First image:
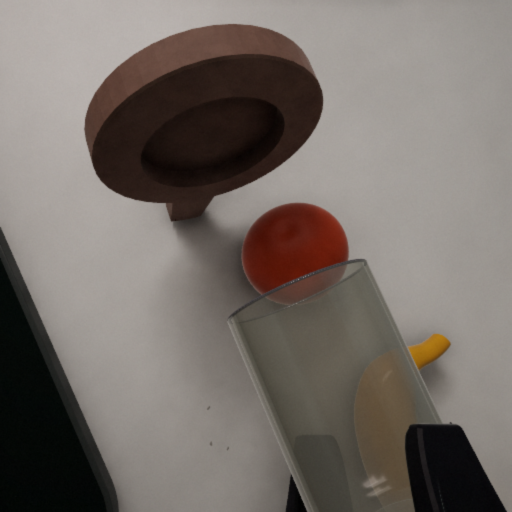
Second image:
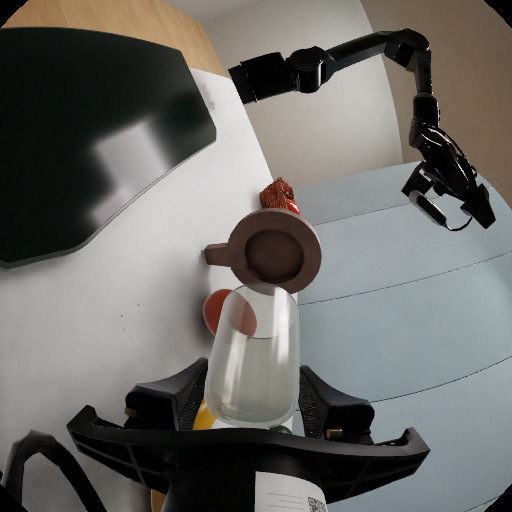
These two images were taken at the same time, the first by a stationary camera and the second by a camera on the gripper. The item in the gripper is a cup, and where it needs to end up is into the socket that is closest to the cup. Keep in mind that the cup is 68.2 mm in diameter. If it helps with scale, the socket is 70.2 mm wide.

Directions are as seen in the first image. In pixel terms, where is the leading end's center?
[296, 292]
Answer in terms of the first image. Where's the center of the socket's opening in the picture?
[215, 149]
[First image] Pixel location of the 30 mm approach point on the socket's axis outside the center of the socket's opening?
[235, 206]
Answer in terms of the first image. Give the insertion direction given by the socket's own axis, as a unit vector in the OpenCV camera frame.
[-0.33, -0.92, 0.19]
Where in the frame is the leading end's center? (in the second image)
[260, 313]
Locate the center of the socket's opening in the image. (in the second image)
[272, 258]
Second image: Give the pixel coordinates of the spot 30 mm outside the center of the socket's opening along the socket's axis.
[269, 272]
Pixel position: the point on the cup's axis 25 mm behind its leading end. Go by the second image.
[258, 333]
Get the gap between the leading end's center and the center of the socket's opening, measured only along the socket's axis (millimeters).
76.1 mm
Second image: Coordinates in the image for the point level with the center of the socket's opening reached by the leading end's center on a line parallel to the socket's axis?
[271, 269]
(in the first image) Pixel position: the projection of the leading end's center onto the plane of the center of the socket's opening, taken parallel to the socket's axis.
[242, 149]
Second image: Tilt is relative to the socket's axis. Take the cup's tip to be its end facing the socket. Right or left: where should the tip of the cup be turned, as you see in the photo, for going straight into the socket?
right
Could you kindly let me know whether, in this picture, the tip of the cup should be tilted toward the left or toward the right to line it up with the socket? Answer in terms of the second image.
The tip should be tilted toward the right.
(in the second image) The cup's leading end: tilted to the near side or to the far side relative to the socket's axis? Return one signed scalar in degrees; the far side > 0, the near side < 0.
2
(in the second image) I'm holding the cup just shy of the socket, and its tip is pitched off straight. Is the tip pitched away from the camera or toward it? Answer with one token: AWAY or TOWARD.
AWAY
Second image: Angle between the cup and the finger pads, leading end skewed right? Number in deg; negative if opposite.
2
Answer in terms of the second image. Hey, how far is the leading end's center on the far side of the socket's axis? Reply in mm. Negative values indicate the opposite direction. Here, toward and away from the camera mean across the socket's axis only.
15.1
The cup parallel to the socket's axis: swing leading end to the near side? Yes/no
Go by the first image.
Yes
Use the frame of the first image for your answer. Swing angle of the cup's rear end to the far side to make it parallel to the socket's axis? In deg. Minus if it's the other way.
5
